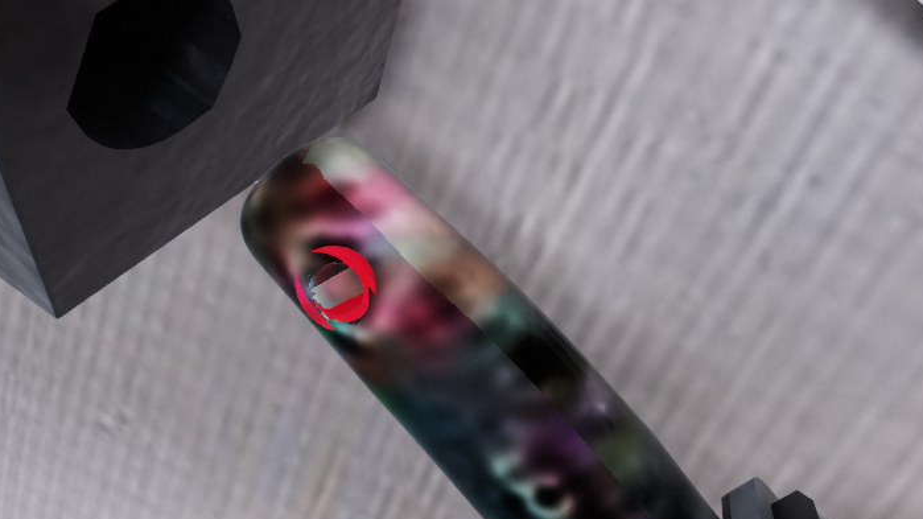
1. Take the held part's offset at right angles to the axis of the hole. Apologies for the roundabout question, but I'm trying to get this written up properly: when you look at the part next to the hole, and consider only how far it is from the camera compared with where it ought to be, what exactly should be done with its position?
Move it closer to the camera

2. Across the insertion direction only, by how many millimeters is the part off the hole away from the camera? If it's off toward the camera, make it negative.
+11 mm

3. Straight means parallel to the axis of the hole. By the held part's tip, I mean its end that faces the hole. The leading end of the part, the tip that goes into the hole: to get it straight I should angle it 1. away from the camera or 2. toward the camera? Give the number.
1

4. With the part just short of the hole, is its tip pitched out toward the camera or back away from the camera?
Out toward the camera

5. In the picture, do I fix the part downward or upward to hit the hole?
Fix it upward in the picture.

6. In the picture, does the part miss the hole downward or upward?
It misses downward in the picture.

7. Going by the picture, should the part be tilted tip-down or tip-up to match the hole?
tip-down
